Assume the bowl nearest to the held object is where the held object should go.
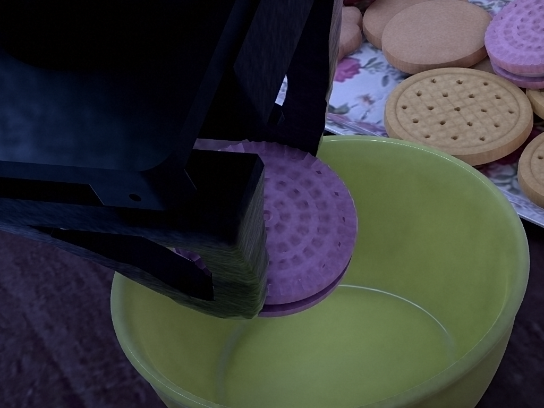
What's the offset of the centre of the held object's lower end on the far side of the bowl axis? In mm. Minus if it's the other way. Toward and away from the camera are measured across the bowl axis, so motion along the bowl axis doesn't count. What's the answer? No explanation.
-13.4
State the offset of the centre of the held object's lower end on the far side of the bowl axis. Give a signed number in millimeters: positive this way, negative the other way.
-13.4
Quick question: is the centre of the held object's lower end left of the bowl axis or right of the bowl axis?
Left
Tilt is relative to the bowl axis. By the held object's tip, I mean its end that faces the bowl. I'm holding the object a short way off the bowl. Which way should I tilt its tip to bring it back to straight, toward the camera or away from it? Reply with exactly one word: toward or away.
toward
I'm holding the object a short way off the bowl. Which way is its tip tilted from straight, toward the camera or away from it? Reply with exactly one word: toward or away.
away
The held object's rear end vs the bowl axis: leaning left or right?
Right
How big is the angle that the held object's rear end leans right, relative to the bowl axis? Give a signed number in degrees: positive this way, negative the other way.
12
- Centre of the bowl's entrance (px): x=315, y=262
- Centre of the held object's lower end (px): x=262, y=238
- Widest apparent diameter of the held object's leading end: 181 px
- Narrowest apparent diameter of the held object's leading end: 154 px
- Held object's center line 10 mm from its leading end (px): x=265, y=218
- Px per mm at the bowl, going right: 3.6
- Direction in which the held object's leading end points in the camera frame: [-0.10, 0.53, 0.84]
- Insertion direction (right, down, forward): [0.16, 0.76, 0.63]
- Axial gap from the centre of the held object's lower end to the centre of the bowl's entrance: 23.8 mm
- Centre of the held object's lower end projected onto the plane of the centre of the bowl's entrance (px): x=276, y=304
